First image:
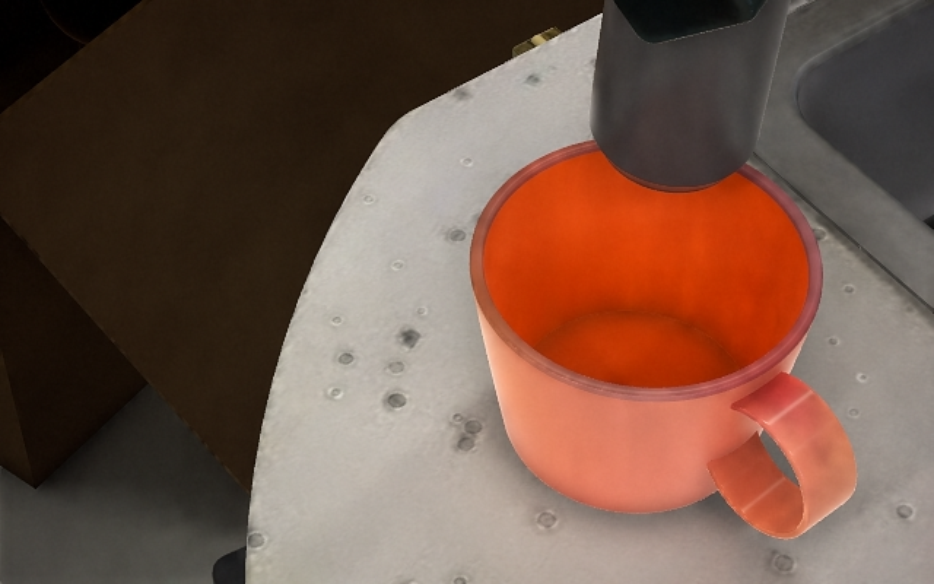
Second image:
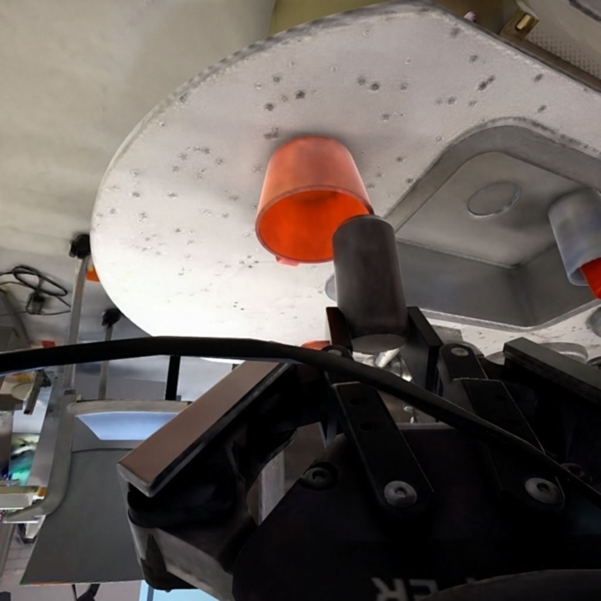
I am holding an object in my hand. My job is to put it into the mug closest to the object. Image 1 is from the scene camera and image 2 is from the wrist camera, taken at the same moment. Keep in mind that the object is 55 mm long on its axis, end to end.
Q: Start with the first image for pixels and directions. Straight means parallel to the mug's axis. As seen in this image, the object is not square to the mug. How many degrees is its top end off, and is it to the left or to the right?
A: 3 degrees, to the right
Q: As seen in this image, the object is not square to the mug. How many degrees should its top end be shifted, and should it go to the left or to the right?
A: 3 degrees, to the left
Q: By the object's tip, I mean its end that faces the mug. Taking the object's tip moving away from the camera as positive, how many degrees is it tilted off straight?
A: 2°
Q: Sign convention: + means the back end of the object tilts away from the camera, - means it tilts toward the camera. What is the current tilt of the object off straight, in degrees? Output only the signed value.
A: -2
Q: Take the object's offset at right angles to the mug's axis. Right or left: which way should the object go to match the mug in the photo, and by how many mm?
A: Left, 2.0 mm
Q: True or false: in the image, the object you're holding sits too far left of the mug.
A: False
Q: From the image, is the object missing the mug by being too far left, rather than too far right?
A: No
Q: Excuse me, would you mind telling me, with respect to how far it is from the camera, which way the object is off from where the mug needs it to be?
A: Too far from the camera
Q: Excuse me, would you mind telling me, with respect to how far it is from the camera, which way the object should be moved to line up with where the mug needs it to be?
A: Nearer the camera
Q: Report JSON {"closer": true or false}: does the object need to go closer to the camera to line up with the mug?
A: {"closer": true}
